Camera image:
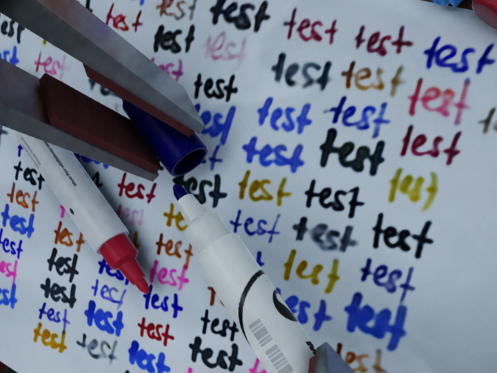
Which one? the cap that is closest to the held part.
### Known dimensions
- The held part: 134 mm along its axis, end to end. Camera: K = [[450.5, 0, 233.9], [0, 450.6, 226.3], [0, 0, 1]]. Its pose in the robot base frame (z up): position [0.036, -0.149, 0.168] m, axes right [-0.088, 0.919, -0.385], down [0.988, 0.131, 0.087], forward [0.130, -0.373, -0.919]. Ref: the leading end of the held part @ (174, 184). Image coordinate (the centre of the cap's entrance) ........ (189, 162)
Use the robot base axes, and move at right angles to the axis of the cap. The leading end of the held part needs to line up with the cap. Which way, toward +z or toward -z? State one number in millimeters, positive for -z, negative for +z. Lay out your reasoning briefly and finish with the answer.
Move to the right ≈ 8.8 mm, along [-0.66, 0.65, -0.38]
Move away from the viewer ≈ 7.4 mm, along [0.29, -0.25, -0.92]
z: 8.8 × -0.38 + 7.4 × -0.92 = -10.2 mm
Answer: 10.2
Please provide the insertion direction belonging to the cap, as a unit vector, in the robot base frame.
[-0.69, -0.72, -0.03]
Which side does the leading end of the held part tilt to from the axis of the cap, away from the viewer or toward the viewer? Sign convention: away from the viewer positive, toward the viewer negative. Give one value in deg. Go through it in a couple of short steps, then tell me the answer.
If it were straight, the held part would be seen about 69° from end-on
It's seen about 64° from end-on
Its back end leans 69 - 64 = 5° toward the viewer, so its leading end points away from the viewer
Answer: 5
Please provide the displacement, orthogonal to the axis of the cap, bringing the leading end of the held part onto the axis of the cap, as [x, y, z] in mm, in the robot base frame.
[-3.6, 3.9, -10.2]
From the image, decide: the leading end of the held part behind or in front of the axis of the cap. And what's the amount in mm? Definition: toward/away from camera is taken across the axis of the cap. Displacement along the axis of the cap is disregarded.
7.4 mm in front
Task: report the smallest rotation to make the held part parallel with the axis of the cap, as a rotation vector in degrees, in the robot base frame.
[-5, 4, 0]
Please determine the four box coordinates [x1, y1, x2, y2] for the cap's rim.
[173, 149, 205, 175]
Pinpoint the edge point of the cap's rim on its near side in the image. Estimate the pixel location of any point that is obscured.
(185, 156)
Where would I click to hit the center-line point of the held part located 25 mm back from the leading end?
(213, 243)
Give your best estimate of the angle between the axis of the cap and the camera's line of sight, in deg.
68
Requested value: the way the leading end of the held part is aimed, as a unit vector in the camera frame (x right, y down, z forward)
[-0.54, -0.78, 0.30]
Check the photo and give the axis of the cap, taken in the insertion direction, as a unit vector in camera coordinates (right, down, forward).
[-0.59, -0.78, 0.20]
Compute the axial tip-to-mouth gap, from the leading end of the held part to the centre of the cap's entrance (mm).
6.0
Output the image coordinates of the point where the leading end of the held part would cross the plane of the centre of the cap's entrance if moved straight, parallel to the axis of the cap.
(164, 170)
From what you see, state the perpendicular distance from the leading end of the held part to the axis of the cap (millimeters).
11.5
